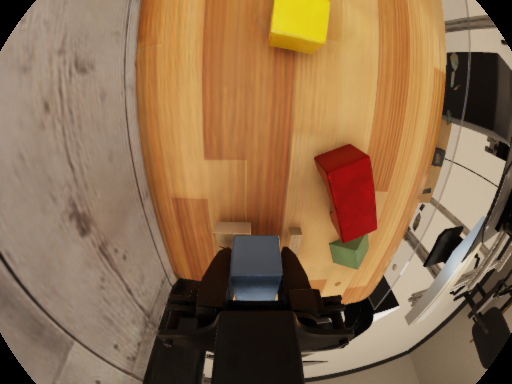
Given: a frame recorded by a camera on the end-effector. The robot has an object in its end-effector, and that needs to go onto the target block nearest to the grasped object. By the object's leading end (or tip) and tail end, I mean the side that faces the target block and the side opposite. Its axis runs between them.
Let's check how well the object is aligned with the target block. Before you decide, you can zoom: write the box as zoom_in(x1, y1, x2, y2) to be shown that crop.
zoom_in(170, 180, 310, 320)
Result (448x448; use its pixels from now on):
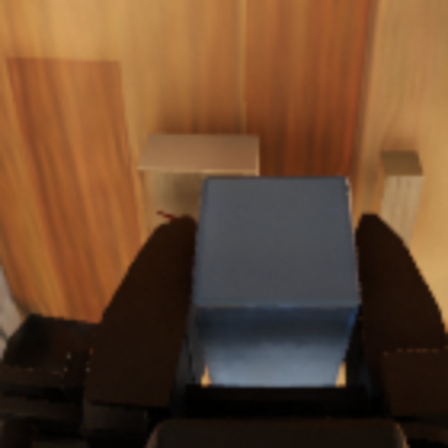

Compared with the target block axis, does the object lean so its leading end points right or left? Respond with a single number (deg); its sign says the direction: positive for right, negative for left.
-1.3

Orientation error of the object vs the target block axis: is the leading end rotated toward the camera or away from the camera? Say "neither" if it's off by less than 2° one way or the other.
Toward

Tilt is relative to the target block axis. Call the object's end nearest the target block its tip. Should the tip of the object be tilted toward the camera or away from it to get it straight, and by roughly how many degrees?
Away from the camera, 14.3°

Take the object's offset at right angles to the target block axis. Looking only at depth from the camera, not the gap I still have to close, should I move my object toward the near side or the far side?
Toward the far side.

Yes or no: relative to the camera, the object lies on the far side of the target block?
No

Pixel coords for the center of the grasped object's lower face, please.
(273, 248)

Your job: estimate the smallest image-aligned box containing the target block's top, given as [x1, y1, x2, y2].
[136, 169, 260, 328]

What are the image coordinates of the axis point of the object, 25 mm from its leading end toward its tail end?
(273, 347)

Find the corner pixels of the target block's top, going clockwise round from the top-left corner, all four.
(136, 169), (258, 171), (260, 328), (162, 325)

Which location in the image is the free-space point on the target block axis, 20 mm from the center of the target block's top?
(197, 318)

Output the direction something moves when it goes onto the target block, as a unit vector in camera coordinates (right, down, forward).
[0.00, -0.46, 0.89]

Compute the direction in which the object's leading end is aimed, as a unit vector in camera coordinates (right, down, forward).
[0.00, -0.66, 0.75]

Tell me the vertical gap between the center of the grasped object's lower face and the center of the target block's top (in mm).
11 mm

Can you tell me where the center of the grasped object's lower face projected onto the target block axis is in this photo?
(200, 290)

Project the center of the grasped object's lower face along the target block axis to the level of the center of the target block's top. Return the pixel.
(273, 216)
